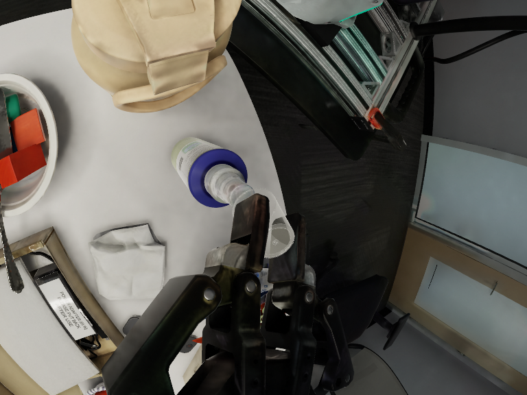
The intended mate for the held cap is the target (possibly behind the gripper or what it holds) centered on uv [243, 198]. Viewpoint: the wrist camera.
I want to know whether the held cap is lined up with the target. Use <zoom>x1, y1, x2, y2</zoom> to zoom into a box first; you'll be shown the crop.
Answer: <zoom>200, 170, 310, 280</zoom>
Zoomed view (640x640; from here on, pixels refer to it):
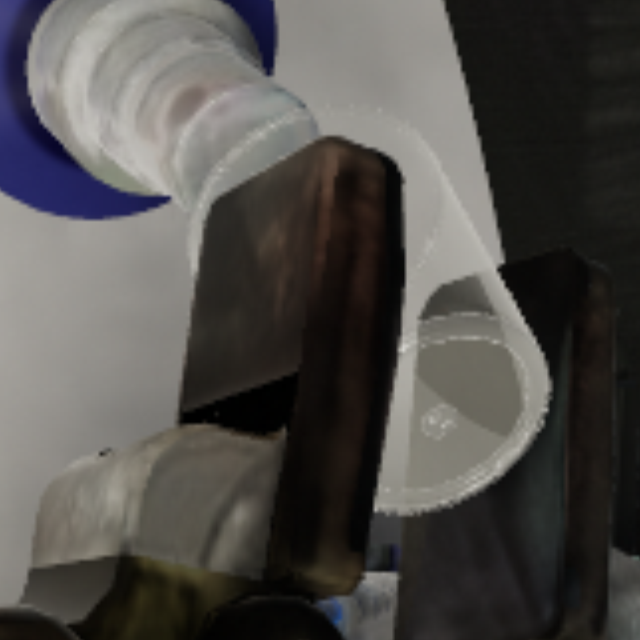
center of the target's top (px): [251, 163]
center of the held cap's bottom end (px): [318, 223]
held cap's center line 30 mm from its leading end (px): [428, 402]
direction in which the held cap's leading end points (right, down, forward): [-0.34, -0.47, 0.81]
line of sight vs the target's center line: 28.7°
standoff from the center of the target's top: 15.3 mm
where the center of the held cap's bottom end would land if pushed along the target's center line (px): [260, 177]
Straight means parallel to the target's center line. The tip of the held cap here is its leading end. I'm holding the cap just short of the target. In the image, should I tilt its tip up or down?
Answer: Down
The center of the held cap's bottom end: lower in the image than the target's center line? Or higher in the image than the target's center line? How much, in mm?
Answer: lower, 1.9 mm
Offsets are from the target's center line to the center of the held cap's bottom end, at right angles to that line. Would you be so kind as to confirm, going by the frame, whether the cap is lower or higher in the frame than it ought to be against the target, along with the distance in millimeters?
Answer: Lower, 1.9 mm
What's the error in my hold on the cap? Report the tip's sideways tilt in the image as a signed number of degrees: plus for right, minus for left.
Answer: 6.2°
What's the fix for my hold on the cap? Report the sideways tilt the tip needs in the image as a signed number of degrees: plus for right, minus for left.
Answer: -6.2°
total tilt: 12.2°
